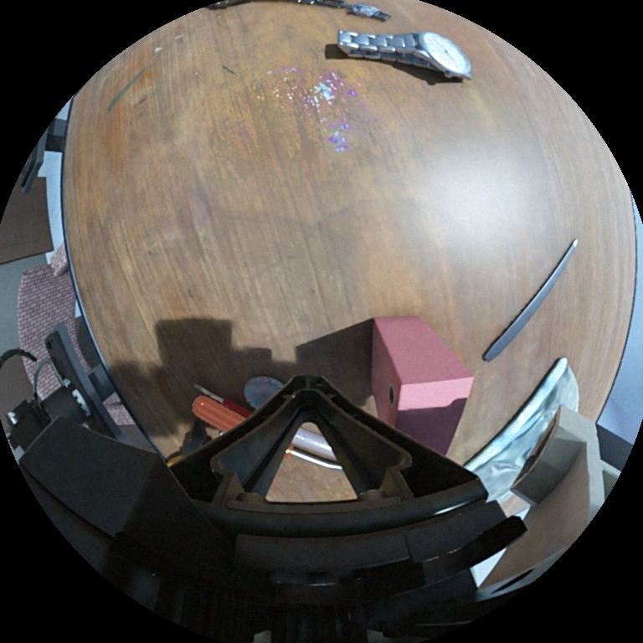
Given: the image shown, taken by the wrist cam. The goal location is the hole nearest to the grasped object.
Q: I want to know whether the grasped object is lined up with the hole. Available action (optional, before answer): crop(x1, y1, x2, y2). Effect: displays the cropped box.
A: crop(220, 320, 430, 530)
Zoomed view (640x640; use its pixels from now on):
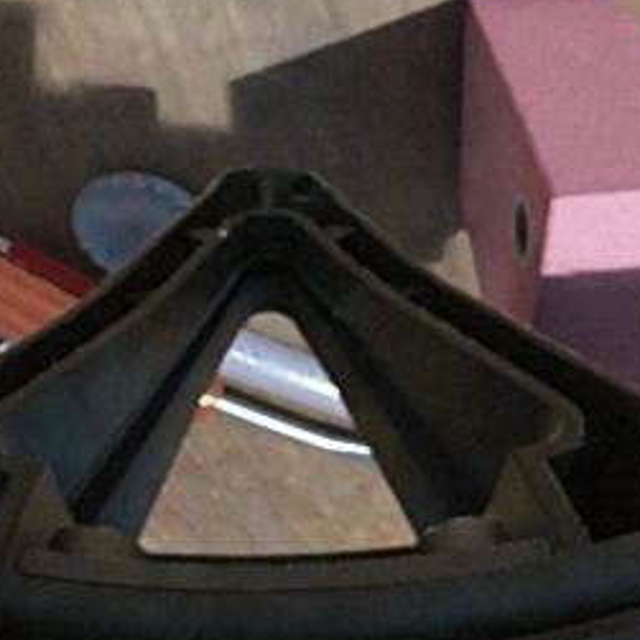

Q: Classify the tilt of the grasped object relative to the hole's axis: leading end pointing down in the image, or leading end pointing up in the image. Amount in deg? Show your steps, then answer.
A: Leading end at (318, 219)
20 mm back along its center line: (179, 206)
If it were straight, that would be at (178, 219)
The difference has a component of 12.1 px up in the image
At about 6.89 px/mm, that's 12.1 / 6.89 = 1.8 mm
Its back end leans asin(1.8 / 20) = 5° that way, so its leading end points down in the image
So: Down, 5 deg

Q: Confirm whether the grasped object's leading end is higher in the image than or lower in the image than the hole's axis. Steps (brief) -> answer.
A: Leading end at (318, 219), hole at (521, 230)
Gap along the axis ≈ 28.2 mm
Pushed straight in, it lands at (519, 211)
Its miss has a component of 20.0 px up in the image
Scale that way ≈ 7.08 px/mm
Offset = 20.0 / 7.08 = 2.8 mm
So: Higher

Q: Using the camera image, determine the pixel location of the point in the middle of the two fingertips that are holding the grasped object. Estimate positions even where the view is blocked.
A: (267, 205)

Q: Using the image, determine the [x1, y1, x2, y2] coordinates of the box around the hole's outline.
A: [515, 200, 528, 261]

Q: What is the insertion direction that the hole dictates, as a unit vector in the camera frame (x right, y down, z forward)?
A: [1.00, -0.04, -0.08]

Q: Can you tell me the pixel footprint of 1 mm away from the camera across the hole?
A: 1.5

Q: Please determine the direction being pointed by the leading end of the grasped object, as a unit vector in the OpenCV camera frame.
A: [0.99, 0.05, -0.10]
